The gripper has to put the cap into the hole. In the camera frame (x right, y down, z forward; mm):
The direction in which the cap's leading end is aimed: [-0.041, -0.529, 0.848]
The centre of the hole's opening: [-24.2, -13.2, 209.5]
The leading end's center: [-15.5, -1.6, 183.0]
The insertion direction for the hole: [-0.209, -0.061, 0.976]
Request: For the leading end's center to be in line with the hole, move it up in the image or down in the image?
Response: Up

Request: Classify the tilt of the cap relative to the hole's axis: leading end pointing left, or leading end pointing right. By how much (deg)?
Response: Right, 8 degrees

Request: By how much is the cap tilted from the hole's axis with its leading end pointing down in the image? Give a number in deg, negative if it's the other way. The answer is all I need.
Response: -28

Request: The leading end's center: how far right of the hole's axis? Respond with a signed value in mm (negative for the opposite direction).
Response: 2.8
